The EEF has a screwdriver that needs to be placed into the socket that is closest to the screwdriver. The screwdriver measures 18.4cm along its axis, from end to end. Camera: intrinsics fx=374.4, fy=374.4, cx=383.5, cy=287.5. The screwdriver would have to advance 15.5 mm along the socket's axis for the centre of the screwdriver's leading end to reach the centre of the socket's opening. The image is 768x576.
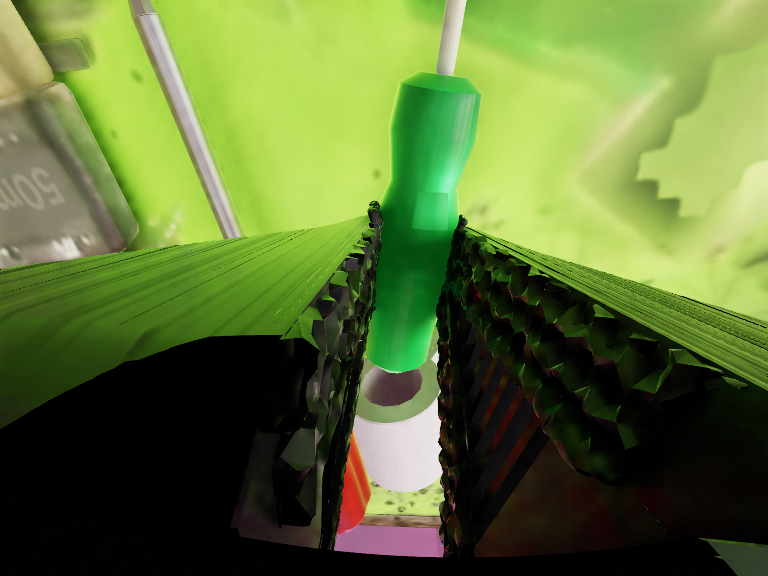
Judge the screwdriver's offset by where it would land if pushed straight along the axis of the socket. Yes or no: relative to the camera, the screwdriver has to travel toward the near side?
No

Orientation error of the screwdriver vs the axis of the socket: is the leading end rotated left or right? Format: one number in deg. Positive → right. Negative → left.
-15
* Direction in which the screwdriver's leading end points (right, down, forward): [-0.11, 0.83, 0.54]
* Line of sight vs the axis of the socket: 45 degrees
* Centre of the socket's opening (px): [391, 381]
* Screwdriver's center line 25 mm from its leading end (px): [406, 284]

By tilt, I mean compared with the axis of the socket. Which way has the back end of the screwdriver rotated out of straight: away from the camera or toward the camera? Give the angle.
Toward the camera, 4°

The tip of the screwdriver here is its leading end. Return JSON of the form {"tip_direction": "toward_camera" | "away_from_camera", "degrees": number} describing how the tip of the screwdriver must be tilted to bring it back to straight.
{"tip_direction": "toward_camera", "degrees": 4}
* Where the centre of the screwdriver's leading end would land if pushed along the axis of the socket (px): [400, 397]
